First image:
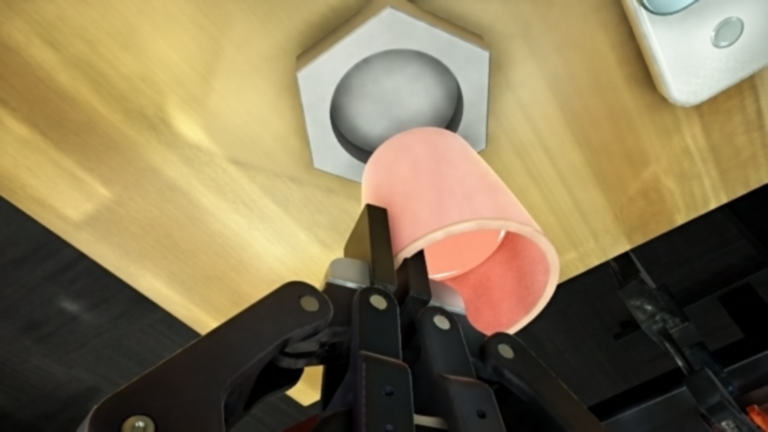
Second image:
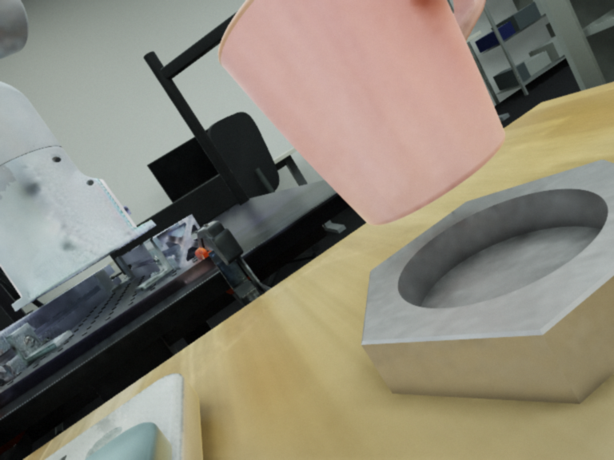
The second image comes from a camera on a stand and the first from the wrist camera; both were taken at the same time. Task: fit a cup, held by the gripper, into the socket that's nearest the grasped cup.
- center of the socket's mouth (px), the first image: x=397, y=113
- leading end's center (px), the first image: x=418, y=175
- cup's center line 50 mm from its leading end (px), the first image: x=452, y=260
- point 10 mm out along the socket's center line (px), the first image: x=399, y=125
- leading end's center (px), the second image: x=434, y=182
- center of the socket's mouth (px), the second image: x=490, y=243
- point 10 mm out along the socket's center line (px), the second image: x=473, y=212
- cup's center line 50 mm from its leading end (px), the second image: x=339, y=43
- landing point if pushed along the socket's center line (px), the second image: x=460, y=229
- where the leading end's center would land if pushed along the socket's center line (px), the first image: x=412, y=152

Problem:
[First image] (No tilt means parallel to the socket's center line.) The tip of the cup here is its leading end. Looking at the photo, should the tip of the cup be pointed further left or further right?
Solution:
It should be pointed further right.

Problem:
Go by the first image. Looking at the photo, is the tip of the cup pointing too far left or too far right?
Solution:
It's pointing too far left.

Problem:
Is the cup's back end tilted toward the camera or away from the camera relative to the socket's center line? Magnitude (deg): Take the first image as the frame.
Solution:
away, 3.3°

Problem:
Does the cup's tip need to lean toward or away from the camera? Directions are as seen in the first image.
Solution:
It needs to lean away from the camera.

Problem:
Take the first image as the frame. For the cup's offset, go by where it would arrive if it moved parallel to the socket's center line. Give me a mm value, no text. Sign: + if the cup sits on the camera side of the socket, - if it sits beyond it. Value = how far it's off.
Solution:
-20

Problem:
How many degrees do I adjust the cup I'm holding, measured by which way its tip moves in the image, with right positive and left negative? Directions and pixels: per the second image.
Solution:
-5.1°
